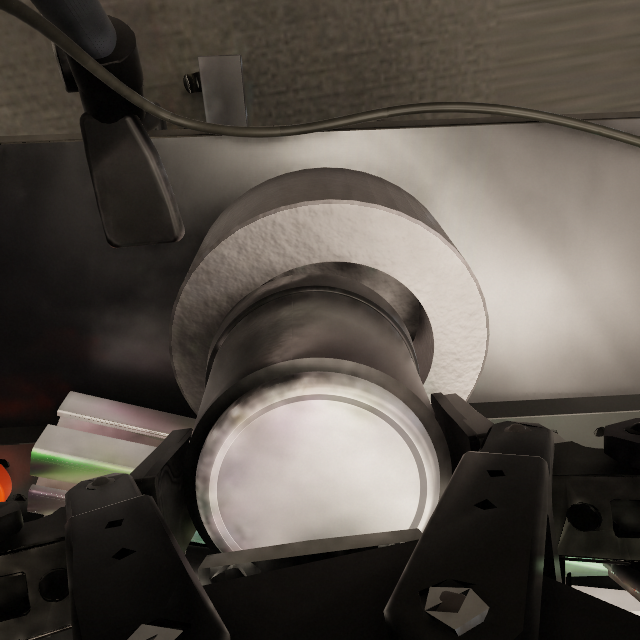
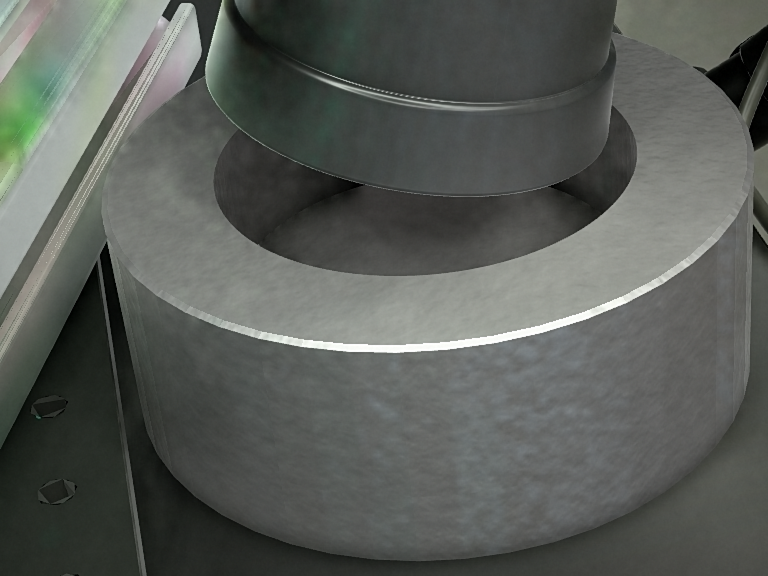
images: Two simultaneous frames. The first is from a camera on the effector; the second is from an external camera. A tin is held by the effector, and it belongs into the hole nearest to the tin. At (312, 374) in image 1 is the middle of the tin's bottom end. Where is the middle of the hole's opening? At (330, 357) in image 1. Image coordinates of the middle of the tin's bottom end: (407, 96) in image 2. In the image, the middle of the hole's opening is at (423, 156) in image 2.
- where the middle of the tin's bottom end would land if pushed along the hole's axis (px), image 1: (311, 360)
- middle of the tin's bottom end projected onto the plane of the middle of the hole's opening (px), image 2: (411, 139)
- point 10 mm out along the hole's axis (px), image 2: (419, 109)
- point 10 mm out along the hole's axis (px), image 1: (331, 372)
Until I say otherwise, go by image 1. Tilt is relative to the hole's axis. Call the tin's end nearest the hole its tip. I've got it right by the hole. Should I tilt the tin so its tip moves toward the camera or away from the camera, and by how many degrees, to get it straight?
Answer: Tip toward the camera, 14°
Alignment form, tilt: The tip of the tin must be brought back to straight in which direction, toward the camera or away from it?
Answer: The tip must be brought back 14° toward the camera.
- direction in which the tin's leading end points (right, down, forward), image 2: [-0.15, 0.84, 0.52]
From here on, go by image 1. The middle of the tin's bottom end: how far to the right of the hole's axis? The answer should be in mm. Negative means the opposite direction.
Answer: -7
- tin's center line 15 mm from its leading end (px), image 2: (420, 22)
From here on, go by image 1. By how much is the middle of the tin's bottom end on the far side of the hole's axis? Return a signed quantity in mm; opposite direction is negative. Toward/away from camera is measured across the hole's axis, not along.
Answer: +1
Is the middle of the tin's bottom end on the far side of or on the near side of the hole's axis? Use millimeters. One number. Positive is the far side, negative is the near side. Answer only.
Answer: +1
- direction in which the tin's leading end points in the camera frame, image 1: [-0.02, -0.26, 0.96]
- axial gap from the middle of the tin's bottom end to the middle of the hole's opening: 9 mm
